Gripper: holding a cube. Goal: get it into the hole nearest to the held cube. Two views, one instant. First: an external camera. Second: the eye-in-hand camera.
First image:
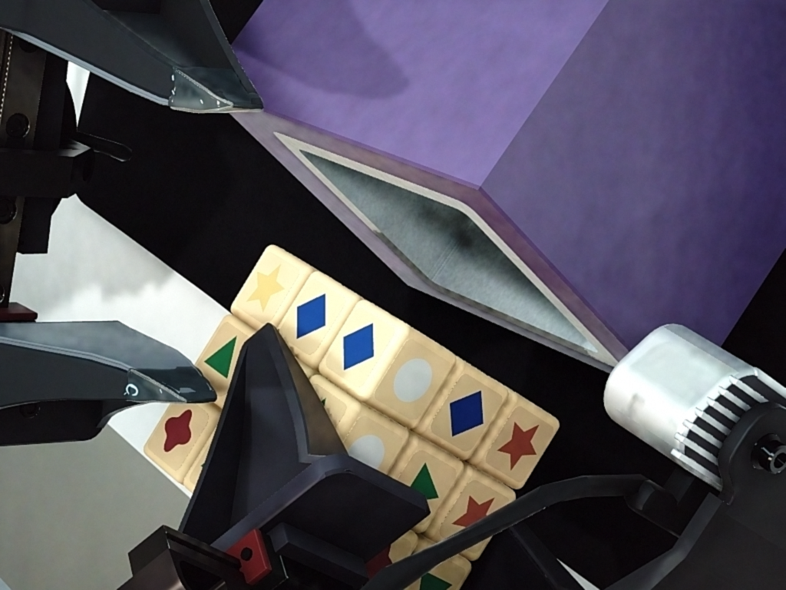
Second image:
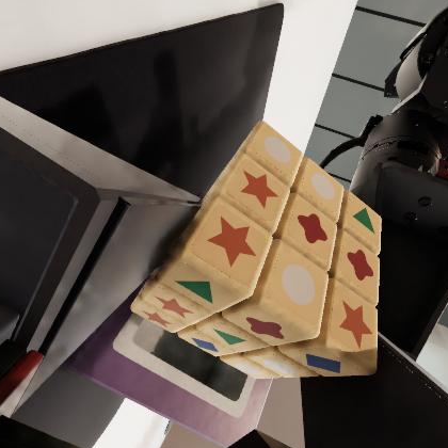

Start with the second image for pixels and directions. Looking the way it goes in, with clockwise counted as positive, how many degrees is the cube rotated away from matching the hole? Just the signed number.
-2

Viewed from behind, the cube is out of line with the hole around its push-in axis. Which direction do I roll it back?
Clockwise

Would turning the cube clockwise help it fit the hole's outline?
Yes.

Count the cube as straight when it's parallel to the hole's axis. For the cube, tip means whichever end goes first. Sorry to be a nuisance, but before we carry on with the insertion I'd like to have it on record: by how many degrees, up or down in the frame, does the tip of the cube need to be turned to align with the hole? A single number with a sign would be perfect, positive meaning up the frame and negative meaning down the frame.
+9°

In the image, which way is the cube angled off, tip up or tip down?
Tip down

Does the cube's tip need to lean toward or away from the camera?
It needs to lean toward the camera.

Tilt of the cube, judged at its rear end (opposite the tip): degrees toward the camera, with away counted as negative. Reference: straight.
4°

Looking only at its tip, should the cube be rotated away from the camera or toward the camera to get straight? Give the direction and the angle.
Toward the camera, 4°

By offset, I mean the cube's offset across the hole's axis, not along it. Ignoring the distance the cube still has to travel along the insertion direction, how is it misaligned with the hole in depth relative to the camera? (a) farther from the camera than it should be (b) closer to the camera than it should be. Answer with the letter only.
b

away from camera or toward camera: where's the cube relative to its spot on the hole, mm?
toward camera, 4.8 mm

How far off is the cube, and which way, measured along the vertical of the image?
12.7 mm toward the top

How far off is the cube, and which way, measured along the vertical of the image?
12.7 mm toward the top
